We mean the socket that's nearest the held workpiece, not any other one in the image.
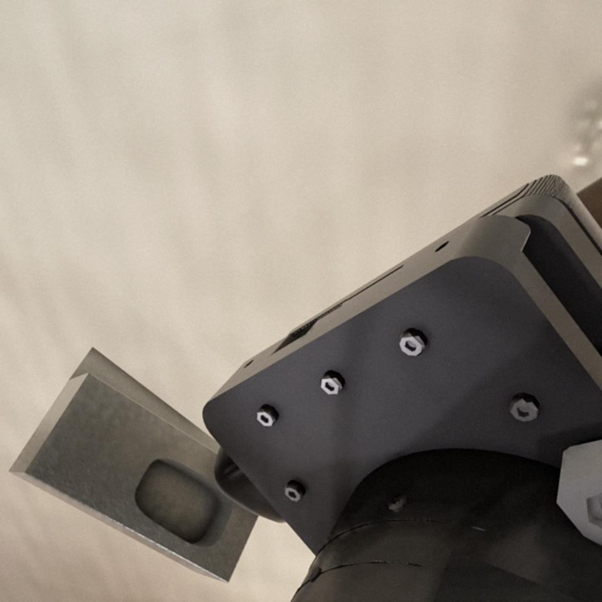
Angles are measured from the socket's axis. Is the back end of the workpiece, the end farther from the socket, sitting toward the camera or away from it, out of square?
Away from it

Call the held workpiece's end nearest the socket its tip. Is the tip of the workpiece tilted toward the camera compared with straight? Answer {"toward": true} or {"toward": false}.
{"toward": true}

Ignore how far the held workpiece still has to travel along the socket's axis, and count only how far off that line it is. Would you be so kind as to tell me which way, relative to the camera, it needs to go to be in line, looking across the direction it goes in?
Toward the camera

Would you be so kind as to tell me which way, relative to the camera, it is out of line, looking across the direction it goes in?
Away from the camera

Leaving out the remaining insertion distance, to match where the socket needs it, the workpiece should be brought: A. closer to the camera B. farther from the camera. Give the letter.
A

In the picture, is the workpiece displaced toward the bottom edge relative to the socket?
No

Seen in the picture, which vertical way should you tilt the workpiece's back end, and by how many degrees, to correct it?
Down, 21°

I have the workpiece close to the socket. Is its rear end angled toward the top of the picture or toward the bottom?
Top
